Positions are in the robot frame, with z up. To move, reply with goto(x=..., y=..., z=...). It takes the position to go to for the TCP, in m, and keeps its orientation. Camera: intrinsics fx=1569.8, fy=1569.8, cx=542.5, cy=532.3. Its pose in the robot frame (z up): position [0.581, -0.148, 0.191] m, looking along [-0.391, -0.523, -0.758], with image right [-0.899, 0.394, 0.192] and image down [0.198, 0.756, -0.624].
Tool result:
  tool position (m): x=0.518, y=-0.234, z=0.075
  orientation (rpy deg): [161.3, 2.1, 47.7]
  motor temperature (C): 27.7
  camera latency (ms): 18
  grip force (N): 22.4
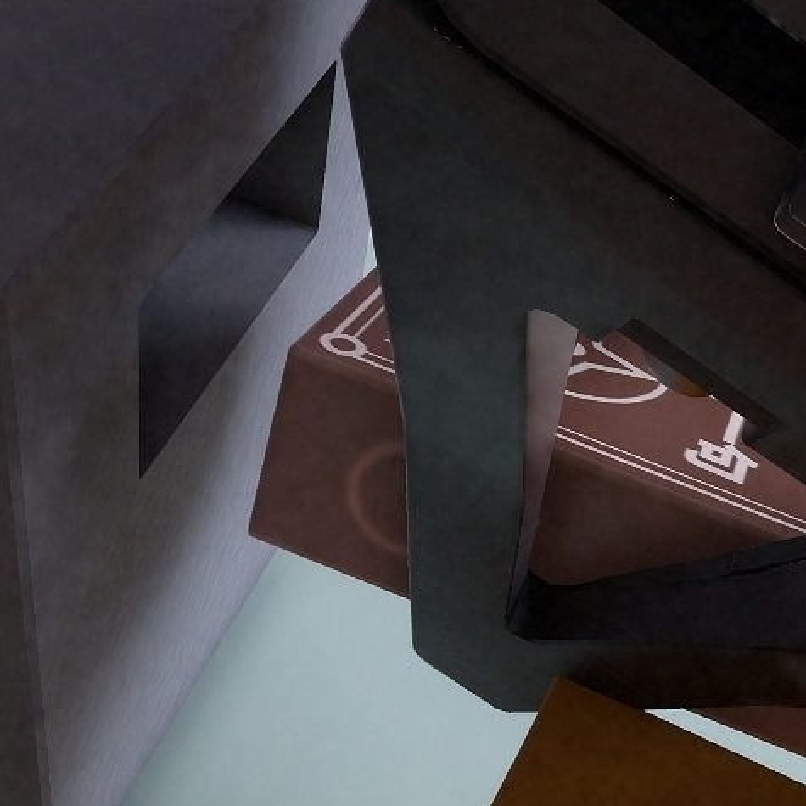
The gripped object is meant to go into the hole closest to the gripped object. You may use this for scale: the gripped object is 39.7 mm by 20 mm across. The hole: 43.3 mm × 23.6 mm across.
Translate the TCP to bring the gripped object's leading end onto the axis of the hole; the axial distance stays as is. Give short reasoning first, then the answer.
Now at x=0.518, y=-0.234, z=0.075
Move by x=-0.005, y=-0.005, z=0.000
x: 0.518 - 0.005 = 0.513
y: -0.234 - 0.005 = -0.239
z: 0.075 + 0.000 = 0.075
So: goto(x=0.513, y=-0.239, z=0.075)
